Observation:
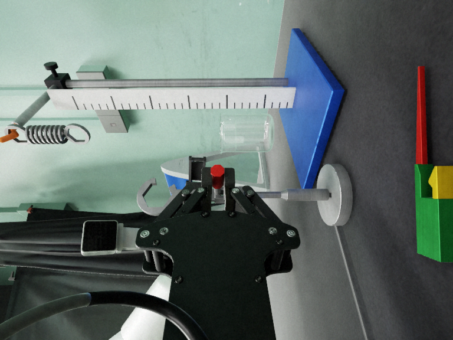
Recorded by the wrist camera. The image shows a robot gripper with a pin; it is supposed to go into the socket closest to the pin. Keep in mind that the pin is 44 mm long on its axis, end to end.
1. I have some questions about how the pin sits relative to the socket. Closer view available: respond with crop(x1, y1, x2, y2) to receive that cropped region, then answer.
crop(160, 150, 260, 250)
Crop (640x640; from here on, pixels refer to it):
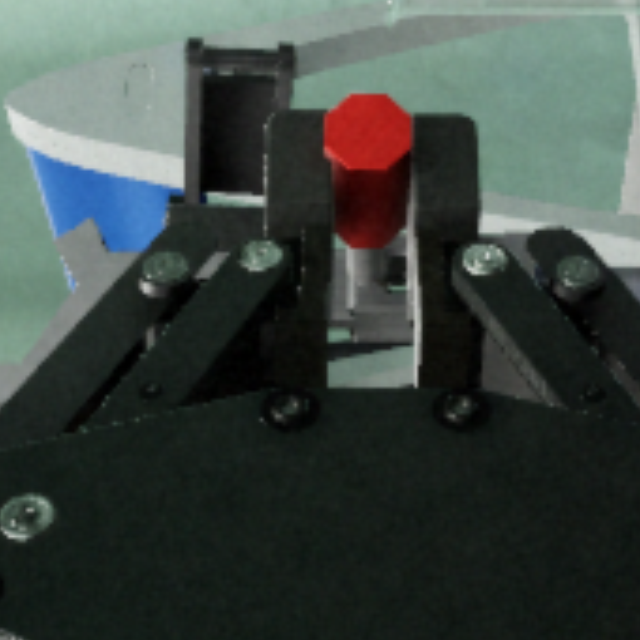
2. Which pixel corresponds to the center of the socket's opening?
(399, 270)
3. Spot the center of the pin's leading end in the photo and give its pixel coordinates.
(365, 279)
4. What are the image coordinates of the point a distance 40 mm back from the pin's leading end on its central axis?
(368, 145)
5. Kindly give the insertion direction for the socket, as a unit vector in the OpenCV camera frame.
[-0.02, 0.46, 0.89]
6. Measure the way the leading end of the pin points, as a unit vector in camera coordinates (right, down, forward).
[-0.04, 0.47, 0.88]
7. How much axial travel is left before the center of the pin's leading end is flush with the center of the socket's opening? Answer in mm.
1.4 mm
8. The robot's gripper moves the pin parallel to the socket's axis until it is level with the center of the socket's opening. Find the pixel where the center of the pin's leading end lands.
(365, 283)
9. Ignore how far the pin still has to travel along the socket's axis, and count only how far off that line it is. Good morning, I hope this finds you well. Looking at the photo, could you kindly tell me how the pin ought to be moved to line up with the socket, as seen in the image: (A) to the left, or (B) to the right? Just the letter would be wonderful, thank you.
B
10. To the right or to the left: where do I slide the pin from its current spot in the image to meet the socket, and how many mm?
To the right, 4.6 mm
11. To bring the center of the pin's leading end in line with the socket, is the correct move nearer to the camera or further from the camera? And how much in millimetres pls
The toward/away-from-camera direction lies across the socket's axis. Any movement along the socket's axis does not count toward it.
Further, 1.9 mm
